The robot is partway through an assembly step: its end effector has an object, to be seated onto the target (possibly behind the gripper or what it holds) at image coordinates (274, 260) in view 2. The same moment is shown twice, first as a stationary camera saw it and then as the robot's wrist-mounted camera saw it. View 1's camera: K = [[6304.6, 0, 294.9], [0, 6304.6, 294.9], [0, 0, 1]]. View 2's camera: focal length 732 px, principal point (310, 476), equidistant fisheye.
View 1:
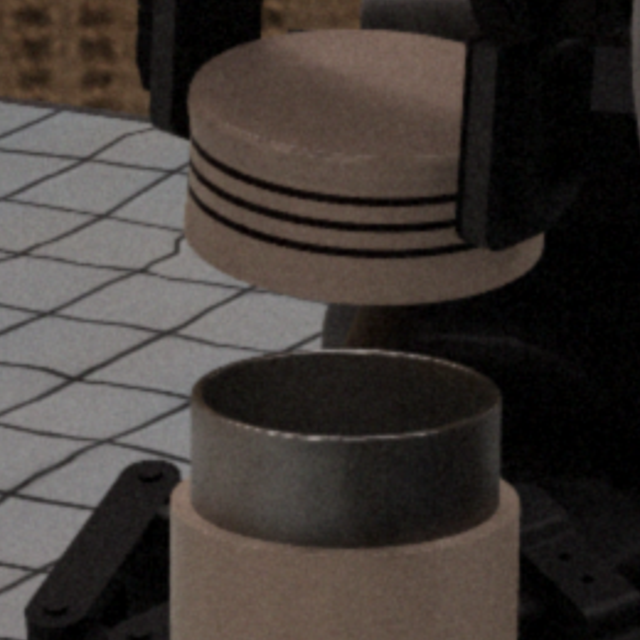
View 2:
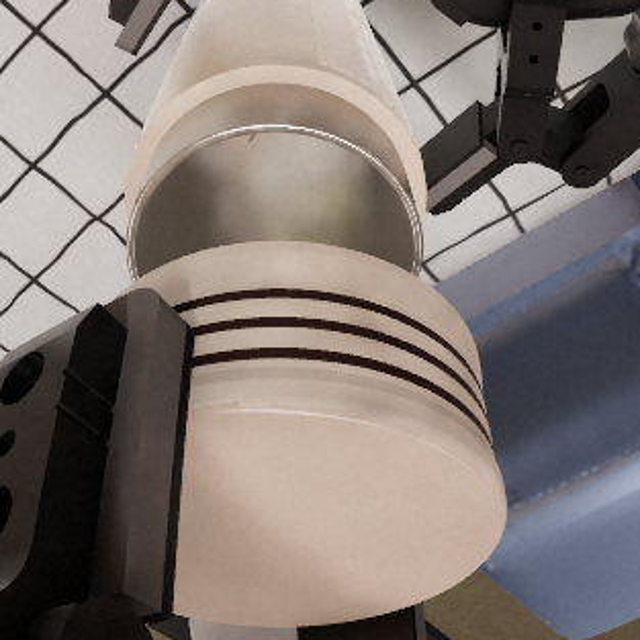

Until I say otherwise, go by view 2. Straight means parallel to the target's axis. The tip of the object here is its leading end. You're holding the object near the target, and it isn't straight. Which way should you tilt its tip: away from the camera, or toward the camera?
away
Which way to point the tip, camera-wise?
Away from the camera.
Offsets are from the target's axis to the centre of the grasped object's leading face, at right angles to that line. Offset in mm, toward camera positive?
-6 mm
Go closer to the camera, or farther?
Closer.
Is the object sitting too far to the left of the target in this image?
No
